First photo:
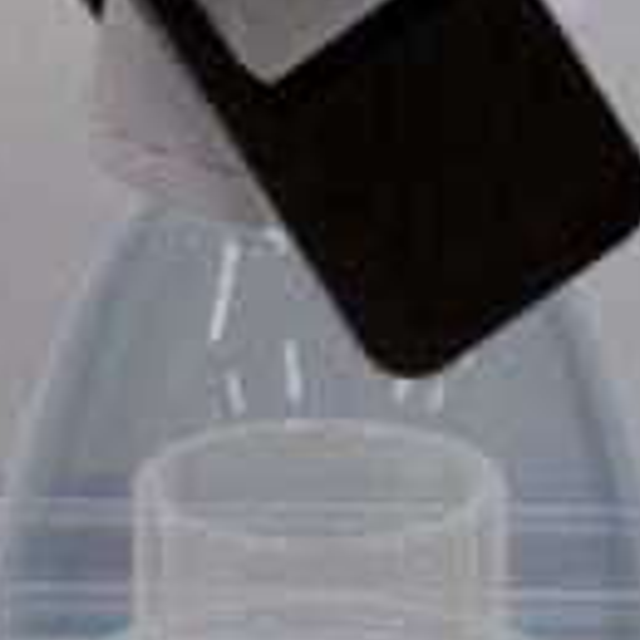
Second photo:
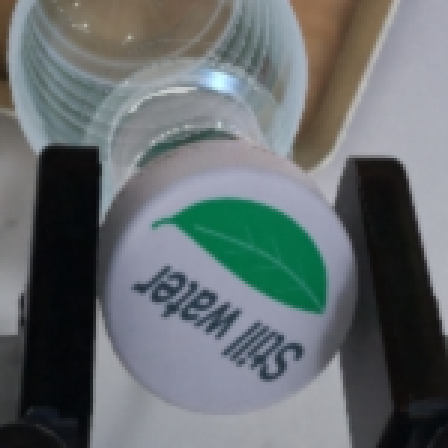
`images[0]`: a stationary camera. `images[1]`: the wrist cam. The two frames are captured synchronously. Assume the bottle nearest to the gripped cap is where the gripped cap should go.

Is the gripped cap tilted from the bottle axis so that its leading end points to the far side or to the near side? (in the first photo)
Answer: near side
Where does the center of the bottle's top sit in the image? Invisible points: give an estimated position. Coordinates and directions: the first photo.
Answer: (319, 479)
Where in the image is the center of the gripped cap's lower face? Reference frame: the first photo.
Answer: (320, 175)
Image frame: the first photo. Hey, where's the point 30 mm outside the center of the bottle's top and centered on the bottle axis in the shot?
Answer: (320, 60)
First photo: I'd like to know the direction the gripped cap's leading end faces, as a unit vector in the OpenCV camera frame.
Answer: [-0.18, 0.95, 0.25]
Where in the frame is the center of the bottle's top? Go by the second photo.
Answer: (199, 197)
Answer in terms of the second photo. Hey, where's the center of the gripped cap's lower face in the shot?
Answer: (218, 259)
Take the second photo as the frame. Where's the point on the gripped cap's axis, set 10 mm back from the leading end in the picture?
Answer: (228, 281)
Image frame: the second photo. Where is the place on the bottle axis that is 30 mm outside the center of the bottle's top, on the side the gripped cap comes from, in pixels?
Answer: (227, 287)
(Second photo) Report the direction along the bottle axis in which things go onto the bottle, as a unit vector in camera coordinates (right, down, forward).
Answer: [-0.22, -0.29, 0.93]
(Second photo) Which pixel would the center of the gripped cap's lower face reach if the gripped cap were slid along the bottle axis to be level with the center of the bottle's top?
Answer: (199, 197)
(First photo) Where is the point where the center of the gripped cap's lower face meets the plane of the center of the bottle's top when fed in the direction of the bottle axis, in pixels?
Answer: (319, 478)
